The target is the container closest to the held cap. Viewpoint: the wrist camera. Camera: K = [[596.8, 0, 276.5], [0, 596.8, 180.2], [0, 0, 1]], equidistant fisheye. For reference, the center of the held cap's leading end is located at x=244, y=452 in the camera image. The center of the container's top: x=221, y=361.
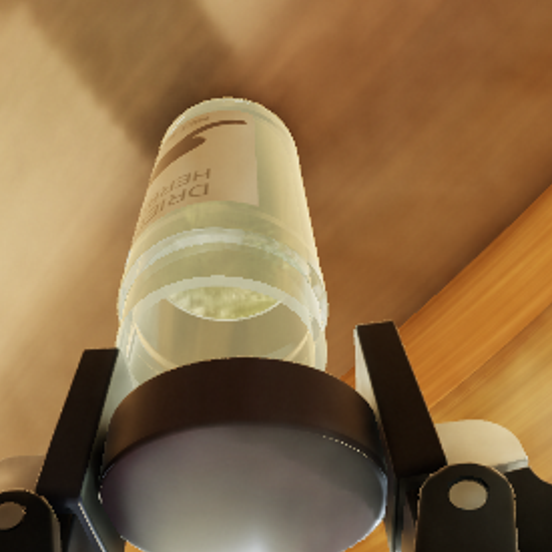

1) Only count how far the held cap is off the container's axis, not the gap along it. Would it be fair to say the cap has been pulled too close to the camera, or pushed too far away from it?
pushed

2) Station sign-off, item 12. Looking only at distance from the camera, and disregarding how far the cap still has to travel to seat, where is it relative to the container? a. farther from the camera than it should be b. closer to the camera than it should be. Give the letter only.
a

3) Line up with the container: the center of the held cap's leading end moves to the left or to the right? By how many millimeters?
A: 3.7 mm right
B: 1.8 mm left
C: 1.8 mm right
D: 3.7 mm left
D

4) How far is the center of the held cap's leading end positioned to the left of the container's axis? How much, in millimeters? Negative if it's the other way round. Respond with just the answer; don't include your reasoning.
-3.7

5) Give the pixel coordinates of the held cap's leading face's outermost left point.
x=108, y=448

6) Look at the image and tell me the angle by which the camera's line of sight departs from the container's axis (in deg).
44°

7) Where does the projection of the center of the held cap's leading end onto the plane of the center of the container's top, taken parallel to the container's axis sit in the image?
x=241, y=372
